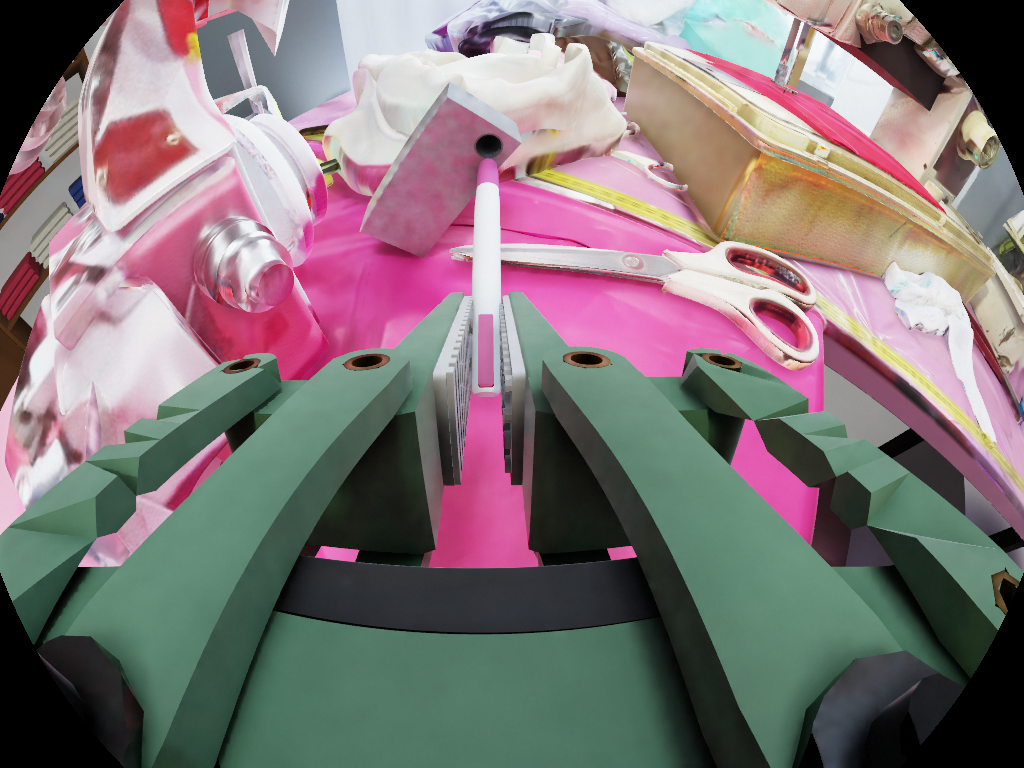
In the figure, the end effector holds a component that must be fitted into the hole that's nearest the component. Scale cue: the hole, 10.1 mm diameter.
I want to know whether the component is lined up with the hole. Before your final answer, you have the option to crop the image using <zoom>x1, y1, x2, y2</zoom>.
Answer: <zoom>420, 110, 520, 210</zoom>
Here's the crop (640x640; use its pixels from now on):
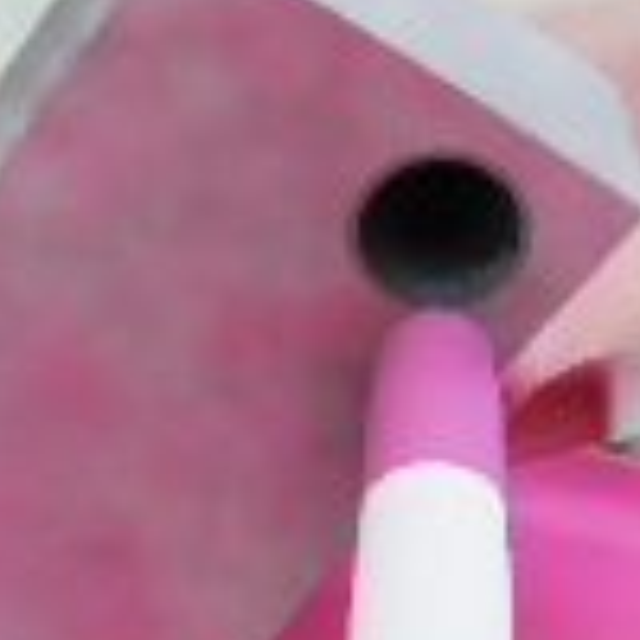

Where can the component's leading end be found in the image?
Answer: (436, 332)

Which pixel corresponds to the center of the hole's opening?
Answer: (439, 230)

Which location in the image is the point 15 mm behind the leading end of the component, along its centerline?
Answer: (433, 490)

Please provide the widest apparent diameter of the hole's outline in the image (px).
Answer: 165

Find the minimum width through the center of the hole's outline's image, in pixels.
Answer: 140

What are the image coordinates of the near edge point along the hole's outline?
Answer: (432, 160)

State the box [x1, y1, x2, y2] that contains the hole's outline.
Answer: [356, 159, 522, 300]

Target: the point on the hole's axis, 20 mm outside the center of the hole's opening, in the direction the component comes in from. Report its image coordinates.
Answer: (456, 373)

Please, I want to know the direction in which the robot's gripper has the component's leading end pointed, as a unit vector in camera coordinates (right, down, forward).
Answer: [-0.02, -0.96, 0.26]

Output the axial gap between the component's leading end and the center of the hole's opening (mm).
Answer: 0.6

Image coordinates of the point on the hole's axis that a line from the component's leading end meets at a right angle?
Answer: (440, 235)

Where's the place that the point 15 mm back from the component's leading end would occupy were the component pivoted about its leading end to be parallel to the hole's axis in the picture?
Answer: (447, 443)

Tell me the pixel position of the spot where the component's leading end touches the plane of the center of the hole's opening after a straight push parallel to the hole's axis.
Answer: (435, 328)

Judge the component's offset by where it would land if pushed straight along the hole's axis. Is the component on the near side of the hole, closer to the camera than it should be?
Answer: No

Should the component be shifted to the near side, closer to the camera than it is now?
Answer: Yes

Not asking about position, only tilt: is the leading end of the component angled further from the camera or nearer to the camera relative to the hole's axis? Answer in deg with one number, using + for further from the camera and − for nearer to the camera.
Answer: -13.5

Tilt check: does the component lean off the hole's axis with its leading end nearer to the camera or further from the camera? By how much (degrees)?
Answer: 13.5 degrees nearer

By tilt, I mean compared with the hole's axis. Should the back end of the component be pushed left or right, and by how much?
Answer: Right, 4.5°

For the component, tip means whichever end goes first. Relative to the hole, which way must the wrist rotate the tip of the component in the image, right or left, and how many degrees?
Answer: Left, 4.5 degrees

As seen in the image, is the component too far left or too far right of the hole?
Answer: Too far left

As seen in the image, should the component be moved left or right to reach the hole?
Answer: Right

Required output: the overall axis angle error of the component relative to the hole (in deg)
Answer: 14.2
